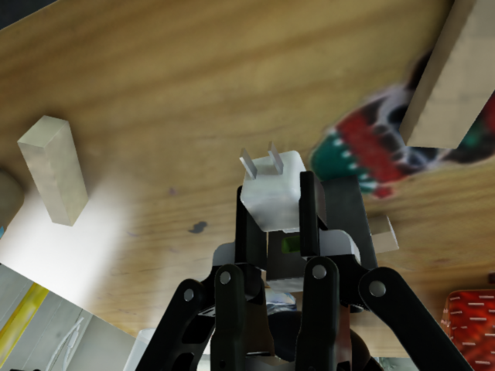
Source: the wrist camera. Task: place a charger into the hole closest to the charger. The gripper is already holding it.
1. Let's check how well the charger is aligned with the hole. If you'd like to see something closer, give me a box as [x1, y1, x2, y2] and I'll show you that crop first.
[230, 150, 350, 270]
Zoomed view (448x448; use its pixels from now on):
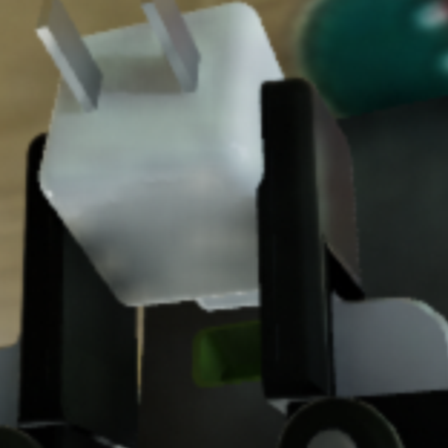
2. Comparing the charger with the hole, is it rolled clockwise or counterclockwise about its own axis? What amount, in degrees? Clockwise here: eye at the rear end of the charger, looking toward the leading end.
3.9 degrees clockwise
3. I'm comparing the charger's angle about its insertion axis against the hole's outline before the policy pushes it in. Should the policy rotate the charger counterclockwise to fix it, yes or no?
Yes.
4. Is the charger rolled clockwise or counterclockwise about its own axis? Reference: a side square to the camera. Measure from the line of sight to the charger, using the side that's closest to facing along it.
Clockwise
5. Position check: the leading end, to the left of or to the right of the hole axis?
Right
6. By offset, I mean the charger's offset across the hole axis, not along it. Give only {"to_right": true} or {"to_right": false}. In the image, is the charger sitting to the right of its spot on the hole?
{"to_right": true}
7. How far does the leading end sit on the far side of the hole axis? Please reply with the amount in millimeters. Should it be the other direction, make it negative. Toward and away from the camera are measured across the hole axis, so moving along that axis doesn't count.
2.8
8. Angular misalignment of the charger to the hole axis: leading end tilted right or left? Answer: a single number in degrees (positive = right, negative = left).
1.0
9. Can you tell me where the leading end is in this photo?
[251, 287]
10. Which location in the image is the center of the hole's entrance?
[251, 350]
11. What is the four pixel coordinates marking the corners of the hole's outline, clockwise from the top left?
[200, 332], [303, 316], [307, 369], [199, 384]
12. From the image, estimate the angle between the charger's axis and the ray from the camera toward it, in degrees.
38.5
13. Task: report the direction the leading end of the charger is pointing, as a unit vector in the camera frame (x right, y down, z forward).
[0.41, 0.65, 0.64]
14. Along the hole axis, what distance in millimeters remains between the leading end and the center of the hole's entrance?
9.3 mm
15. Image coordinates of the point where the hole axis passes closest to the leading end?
[232, 315]
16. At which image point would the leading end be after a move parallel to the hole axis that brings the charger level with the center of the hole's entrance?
[269, 323]
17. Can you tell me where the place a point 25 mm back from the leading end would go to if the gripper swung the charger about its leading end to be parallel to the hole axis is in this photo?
[195, 176]
